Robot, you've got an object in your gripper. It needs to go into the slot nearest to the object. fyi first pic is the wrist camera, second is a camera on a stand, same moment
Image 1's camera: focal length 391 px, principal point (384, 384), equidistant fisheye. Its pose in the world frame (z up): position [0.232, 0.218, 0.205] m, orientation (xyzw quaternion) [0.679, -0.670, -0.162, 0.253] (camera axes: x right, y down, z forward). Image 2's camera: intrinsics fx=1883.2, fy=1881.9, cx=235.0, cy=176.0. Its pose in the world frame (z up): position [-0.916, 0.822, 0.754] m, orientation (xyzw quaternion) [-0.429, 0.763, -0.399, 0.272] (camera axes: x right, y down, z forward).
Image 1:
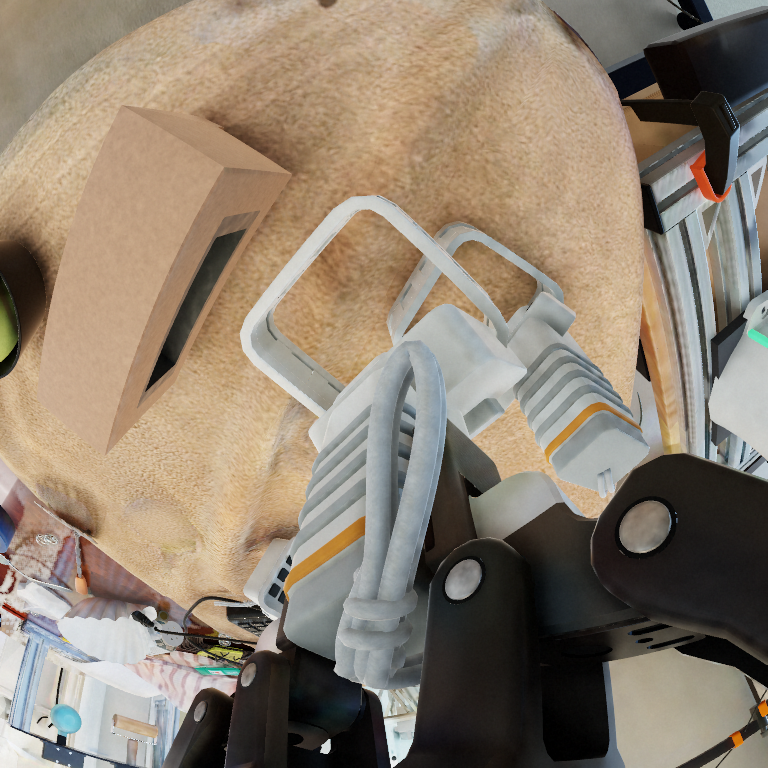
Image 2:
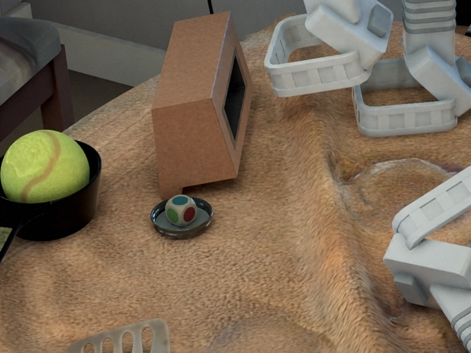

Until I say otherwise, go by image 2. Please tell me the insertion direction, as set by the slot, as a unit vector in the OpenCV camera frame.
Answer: [-0.96, 0.17, 0.23]
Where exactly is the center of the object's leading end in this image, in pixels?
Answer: (274, 58)
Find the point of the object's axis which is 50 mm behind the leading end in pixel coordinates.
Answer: (337, 48)
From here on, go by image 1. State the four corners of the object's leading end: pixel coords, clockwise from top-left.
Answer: (345, 195), (356, 194), (261, 307), (236, 329)
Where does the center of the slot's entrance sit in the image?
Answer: (190, 312)
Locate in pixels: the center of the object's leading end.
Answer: (296, 258)
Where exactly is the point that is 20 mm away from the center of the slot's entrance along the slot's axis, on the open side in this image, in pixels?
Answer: (227, 338)
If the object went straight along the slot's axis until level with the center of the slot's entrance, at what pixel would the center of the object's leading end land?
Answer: (239, 219)
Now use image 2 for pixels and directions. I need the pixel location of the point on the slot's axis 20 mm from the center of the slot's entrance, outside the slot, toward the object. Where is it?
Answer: (260, 92)
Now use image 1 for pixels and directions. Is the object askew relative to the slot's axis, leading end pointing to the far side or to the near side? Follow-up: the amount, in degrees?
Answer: near side, 1.3°
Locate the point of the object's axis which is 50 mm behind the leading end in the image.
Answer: (396, 346)
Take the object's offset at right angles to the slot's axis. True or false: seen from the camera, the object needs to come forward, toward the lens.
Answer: False
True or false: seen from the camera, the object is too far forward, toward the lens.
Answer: True
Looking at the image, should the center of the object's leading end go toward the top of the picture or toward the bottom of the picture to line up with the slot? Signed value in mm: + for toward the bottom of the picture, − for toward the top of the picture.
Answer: 40.4
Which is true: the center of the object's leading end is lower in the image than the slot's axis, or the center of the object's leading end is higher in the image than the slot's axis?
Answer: higher
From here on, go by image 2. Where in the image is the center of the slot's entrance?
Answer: (235, 97)
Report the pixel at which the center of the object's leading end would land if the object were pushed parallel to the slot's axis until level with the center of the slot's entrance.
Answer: (240, 65)
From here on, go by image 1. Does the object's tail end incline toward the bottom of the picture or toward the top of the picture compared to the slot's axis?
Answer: down
